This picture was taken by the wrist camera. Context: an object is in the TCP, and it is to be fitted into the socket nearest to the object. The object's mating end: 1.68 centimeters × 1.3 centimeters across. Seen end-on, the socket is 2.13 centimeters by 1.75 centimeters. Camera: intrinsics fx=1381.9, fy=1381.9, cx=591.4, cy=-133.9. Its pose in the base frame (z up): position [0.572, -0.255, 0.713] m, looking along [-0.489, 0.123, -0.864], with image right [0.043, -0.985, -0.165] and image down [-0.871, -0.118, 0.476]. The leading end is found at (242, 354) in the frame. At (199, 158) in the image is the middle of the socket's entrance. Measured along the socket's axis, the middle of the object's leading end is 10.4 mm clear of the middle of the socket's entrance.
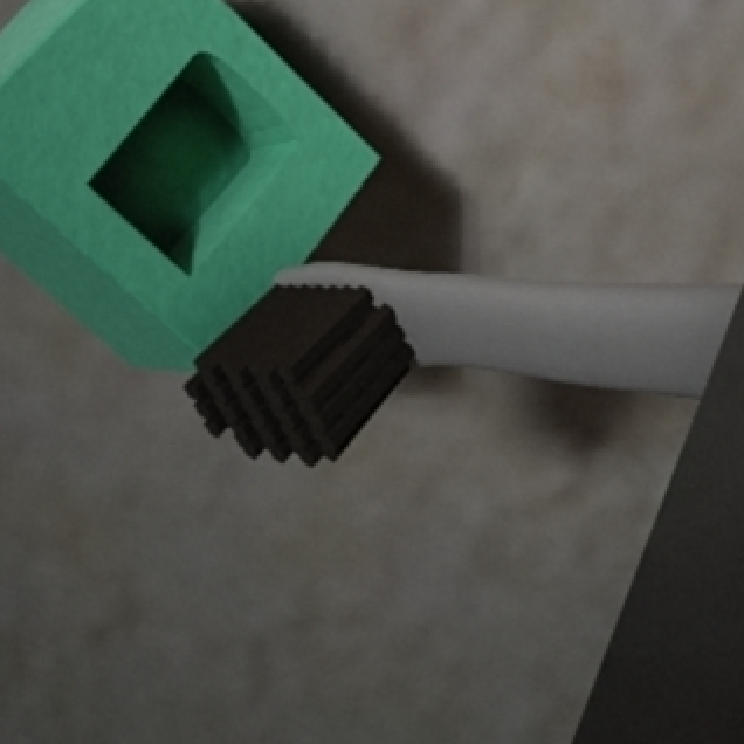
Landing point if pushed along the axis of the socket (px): (203, 352)
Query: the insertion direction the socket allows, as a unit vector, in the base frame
[-0.61, 0.67, -0.43]
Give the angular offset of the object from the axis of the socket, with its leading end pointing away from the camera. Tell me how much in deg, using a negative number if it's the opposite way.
-14
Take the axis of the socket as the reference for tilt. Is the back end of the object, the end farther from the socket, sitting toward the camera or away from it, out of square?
Away from it
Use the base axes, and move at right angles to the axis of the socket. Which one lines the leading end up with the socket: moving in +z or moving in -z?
-z
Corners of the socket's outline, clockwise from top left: (206, 41), (306, 139), (193, 282), (81, 180)
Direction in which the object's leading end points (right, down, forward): [-0.78, 0.17, 0.60]
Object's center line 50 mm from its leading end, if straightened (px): (506, 368)
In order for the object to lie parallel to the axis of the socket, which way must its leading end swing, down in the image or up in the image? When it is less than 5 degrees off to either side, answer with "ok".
ok
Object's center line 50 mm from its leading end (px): (611, 378)
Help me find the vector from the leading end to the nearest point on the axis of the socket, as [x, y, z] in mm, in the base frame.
[15.5, 5.0, -14.1]
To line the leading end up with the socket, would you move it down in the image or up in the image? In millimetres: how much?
Up, 21.5 mm
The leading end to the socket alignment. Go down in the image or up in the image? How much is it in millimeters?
Up, 21.5 mm
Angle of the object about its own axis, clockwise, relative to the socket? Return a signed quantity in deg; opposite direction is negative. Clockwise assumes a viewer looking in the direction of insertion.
+14
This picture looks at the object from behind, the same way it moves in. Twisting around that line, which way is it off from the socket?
Clockwise.
